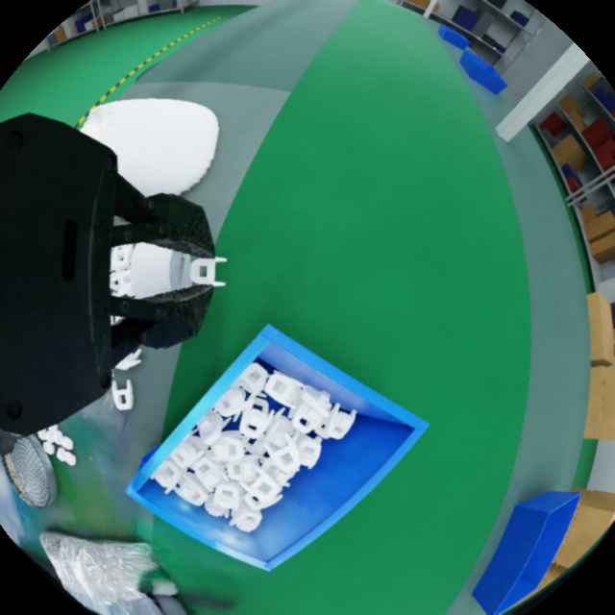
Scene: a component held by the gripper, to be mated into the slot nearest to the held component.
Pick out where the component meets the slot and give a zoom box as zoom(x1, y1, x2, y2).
zoom(130, 220, 240, 330)
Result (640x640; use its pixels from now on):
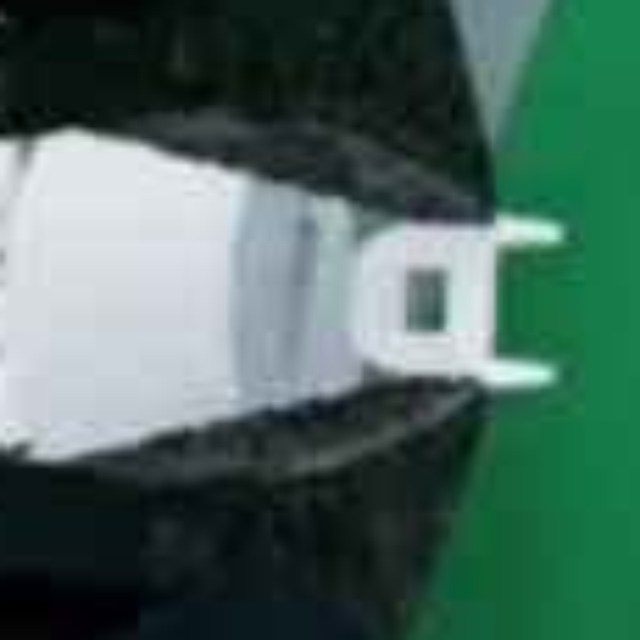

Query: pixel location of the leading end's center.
(362, 298)

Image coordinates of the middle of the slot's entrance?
(298, 293)

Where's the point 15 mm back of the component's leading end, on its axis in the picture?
(452, 300)

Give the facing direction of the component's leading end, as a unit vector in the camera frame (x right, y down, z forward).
[-0.99, -0.07, 0.12]

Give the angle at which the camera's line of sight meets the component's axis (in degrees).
57

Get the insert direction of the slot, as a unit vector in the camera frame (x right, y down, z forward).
[-0.99, -0.05, -0.16]

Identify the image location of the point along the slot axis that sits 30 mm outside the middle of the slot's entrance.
(483, 299)

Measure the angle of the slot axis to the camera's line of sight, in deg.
71

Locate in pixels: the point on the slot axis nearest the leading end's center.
(391, 296)

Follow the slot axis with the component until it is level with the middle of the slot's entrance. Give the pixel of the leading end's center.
(263, 296)

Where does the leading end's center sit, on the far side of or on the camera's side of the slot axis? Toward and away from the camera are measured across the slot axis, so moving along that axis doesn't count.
camera's side

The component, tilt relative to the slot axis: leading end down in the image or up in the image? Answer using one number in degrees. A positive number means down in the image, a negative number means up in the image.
1

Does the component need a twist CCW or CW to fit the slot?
It needs an 18° twist CW.

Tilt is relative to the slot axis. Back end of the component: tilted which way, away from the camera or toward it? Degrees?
Toward the camera, 16°

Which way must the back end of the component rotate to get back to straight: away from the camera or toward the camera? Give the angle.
Away from the camera, 16°
